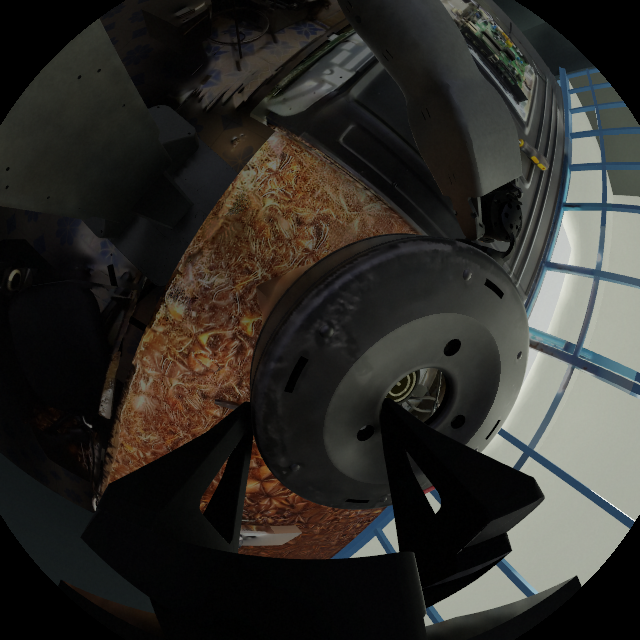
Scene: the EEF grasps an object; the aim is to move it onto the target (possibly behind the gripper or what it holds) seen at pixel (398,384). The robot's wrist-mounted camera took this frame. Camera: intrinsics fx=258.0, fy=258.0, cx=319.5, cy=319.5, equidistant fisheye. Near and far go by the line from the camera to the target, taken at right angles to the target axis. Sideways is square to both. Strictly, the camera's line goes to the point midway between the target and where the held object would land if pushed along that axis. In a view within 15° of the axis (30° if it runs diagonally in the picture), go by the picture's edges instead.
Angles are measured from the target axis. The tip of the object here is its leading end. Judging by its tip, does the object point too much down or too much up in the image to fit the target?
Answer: up
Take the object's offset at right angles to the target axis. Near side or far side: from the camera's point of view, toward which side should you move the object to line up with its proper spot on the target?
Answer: Far side
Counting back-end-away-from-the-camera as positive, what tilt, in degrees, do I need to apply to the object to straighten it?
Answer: 5 degrees
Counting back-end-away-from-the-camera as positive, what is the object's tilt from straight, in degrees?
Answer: -5 degrees
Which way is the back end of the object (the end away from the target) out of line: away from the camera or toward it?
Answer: Toward it
